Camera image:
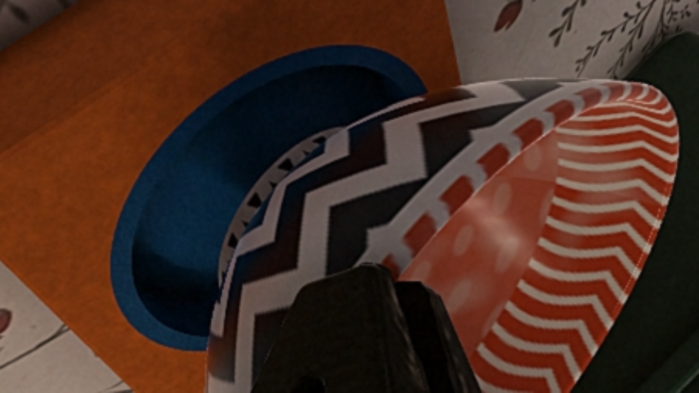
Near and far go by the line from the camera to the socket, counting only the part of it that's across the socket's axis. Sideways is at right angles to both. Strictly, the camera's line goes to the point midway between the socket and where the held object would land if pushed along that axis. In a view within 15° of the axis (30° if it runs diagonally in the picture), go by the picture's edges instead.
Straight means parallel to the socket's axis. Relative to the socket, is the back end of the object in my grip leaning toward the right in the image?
Yes

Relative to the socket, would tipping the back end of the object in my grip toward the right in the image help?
No

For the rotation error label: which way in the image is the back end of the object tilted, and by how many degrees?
Right, 8.6°

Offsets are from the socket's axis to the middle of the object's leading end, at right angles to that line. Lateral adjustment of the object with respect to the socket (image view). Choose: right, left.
Left

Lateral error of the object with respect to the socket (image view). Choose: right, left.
Right
